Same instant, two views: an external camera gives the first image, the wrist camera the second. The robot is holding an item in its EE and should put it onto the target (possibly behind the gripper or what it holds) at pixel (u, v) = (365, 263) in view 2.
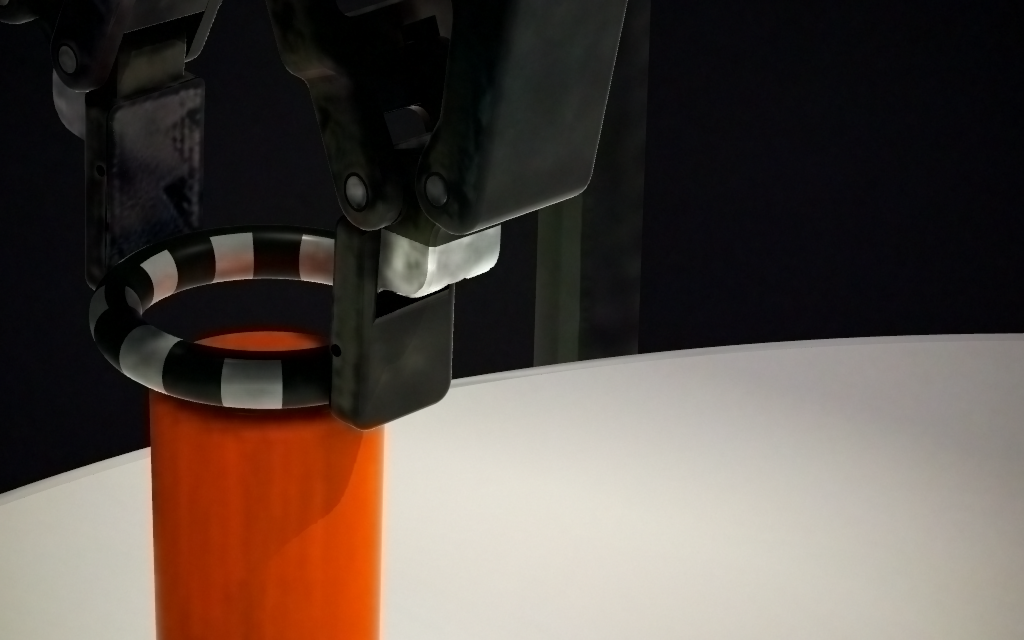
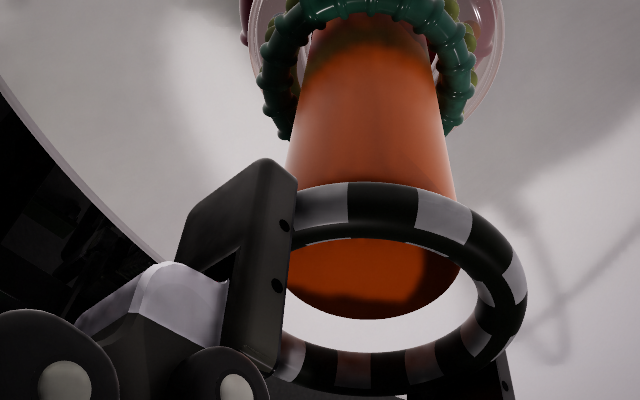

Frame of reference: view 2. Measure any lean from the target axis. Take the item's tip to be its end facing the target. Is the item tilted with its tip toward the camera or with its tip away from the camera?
It's tilted 4° with its tip toward the camera.
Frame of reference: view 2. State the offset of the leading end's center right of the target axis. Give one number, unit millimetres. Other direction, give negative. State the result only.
-0.2
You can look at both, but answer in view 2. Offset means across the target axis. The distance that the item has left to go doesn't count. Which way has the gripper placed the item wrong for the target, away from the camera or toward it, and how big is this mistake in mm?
Away from the camera, 0.7 mm.
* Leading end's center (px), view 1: [267, 339]
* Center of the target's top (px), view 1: [268, 366]
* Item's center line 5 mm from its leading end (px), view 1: [267, 312]
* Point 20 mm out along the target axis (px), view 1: [267, 256]
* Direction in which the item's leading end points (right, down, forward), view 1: [-0.03, 0.91, 0.42]
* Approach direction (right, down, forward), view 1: [-0.02, 0.93, 0.36]
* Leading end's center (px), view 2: [364, 284]
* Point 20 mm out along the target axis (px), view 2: [364, 344]
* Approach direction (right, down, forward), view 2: [0.07, -0.63, 0.77]
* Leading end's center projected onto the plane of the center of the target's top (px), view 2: [364, 265]
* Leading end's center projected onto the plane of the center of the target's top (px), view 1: [267, 367]
